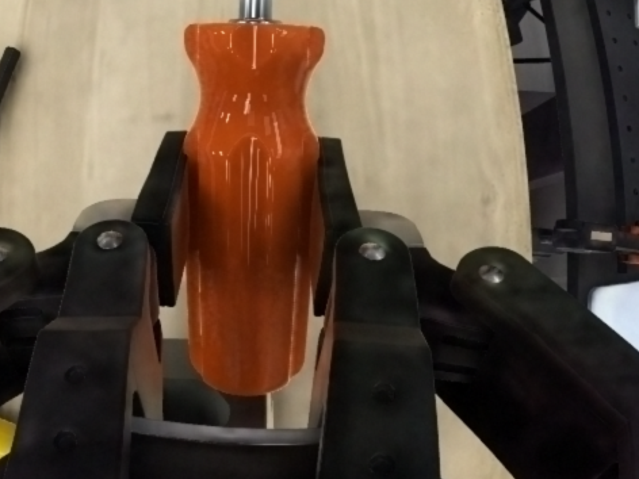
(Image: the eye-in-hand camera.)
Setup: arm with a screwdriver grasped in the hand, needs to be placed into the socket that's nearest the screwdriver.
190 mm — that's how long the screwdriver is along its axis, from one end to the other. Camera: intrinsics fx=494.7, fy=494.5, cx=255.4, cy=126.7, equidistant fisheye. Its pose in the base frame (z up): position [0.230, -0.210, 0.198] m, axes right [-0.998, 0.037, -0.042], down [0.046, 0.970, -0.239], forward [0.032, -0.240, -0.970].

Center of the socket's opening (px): x=169, y=412
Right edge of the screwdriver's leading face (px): x=296, y=362
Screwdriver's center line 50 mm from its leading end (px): x=250, y=187
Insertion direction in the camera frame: [0.05, 0.98, 0.17]
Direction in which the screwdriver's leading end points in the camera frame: [-0.02, 0.98, 0.19]
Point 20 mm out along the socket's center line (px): x=158, y=350
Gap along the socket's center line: 7 mm
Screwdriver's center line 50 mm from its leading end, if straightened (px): x=234, y=186

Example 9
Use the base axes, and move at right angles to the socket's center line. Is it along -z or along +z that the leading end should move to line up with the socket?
+z

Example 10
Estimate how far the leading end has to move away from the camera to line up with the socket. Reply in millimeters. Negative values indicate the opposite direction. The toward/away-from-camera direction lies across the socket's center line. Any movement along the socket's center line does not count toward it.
-8

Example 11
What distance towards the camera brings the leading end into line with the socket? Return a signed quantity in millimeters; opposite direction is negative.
8

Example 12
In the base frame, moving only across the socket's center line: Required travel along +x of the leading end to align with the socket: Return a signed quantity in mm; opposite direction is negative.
19

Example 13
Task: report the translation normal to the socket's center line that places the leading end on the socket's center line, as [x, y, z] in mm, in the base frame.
[19.5, 4.5, 10.4]

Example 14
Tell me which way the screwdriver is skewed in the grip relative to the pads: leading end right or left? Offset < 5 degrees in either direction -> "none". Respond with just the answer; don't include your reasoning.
none

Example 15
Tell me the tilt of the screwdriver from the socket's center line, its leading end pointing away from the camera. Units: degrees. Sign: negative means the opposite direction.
2

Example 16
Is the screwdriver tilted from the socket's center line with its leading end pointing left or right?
Left

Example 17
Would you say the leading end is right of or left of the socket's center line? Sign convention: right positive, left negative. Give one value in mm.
21

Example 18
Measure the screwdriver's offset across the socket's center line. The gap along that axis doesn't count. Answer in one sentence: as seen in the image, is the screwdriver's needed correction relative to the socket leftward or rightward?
Its needed correction is leftward.
